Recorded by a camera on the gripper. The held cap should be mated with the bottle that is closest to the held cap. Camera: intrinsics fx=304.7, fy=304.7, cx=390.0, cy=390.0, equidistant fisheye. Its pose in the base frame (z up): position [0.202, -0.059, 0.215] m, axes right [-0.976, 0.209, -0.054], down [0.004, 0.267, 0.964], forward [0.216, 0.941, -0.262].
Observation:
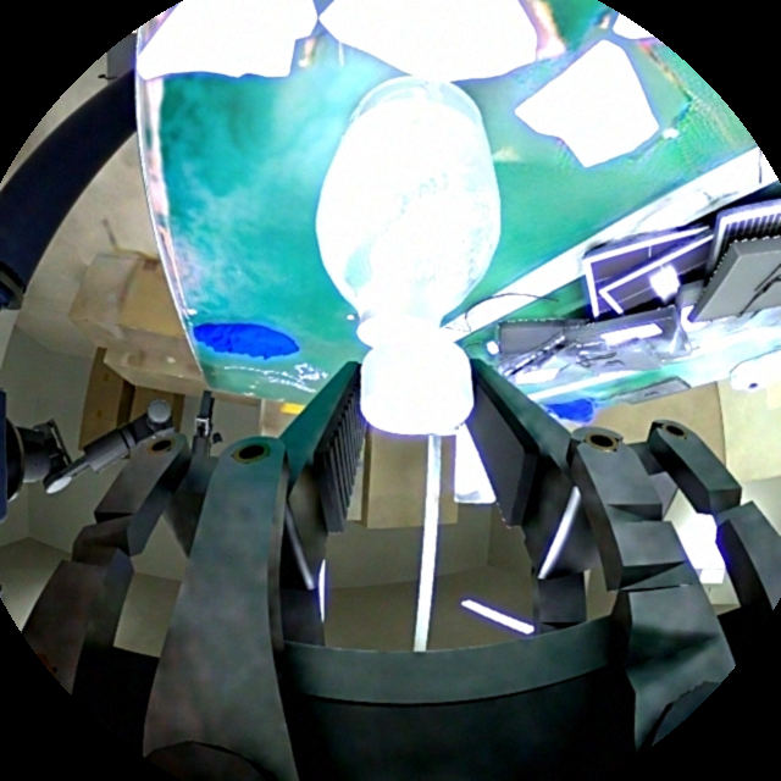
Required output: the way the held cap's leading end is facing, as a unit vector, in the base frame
[0.10, 0.22, -0.97]
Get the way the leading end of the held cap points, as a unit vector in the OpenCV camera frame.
[0.00, -0.88, 0.48]
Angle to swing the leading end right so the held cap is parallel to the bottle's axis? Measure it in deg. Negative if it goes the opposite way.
3
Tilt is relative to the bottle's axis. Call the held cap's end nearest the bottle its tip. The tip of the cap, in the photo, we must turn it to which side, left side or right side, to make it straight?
right
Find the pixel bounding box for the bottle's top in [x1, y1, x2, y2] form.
[358, 315, 439, 351]
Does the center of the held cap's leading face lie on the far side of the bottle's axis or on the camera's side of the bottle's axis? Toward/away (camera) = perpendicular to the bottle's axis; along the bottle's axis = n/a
Camera's side
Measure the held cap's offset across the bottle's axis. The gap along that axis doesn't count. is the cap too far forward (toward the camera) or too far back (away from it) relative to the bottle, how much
too far forward, 6 mm
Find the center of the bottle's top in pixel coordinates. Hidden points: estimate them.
[398, 335]
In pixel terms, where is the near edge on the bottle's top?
[398, 315]
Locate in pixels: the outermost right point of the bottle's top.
[439, 337]
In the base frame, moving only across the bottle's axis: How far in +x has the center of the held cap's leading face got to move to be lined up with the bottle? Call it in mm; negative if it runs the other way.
7
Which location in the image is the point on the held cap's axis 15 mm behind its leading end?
[417, 409]
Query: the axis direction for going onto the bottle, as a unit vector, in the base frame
[0.00, 0.00, -1.00]
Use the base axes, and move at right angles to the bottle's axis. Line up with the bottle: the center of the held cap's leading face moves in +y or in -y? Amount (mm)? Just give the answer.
+y, 5 mm
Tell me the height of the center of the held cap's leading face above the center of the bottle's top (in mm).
15 mm
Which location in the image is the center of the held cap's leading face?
[415, 368]
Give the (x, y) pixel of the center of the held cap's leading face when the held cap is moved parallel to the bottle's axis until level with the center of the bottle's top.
[416, 328]
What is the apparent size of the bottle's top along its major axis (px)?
81 px
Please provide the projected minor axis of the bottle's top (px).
35 px
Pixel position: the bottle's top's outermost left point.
[358, 334]
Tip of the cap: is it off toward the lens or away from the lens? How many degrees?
Away from the lens, 13°
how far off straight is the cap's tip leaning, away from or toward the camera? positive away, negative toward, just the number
+13°
